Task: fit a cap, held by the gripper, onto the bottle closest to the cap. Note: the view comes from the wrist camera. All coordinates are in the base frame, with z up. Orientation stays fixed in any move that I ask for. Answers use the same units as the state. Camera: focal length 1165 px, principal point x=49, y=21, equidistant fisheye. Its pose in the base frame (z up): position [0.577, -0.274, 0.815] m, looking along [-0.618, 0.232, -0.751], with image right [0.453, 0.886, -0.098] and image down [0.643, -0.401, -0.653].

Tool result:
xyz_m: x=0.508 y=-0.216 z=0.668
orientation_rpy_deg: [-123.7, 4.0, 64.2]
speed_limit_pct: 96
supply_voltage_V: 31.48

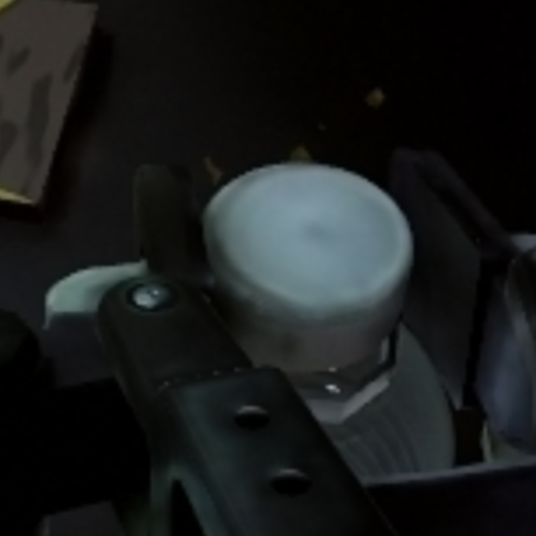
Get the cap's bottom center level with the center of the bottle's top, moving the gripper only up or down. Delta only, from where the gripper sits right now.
x=0.000 y=0.000 z=-0.004
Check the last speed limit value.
96%
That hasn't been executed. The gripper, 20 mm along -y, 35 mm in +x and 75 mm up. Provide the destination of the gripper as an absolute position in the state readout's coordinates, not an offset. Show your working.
Now at x=0.508 y=-0.216 z=0.668
Move by x=0.035 y=-0.020 z=0.075
x: 0.508 + 0.035 = 0.543
y: -0.216 - 0.020 = -0.236
z: 0.668 + 0.075 = 0.743
=> x=0.543 y=-0.236 z=0.743
